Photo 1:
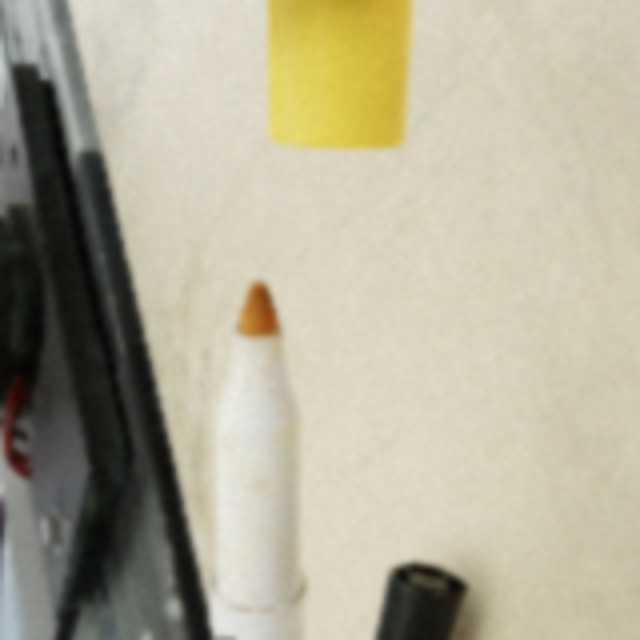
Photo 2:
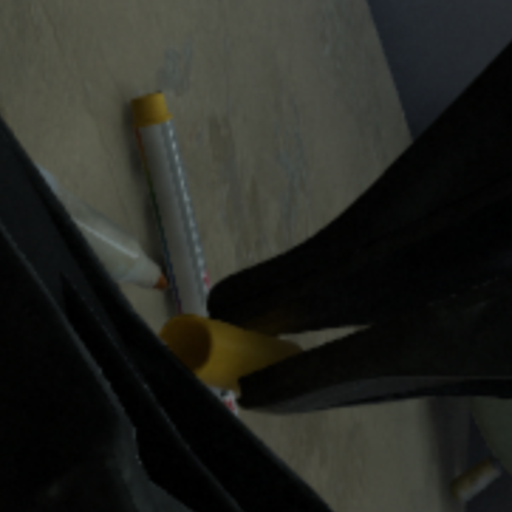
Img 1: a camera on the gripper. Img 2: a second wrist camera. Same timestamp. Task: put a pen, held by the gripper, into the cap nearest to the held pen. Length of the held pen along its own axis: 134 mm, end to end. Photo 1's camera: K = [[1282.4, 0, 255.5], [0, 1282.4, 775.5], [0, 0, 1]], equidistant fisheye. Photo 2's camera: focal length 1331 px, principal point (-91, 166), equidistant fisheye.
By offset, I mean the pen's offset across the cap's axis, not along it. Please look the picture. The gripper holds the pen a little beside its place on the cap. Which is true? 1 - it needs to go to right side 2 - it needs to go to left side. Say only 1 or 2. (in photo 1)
1

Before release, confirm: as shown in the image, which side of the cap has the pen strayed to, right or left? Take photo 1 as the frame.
Left

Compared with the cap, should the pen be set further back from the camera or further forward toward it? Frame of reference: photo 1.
Further forward

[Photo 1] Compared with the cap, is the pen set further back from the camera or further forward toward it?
Further back

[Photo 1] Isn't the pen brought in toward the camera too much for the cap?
No

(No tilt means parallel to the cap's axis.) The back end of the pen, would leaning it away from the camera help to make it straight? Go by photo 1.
No
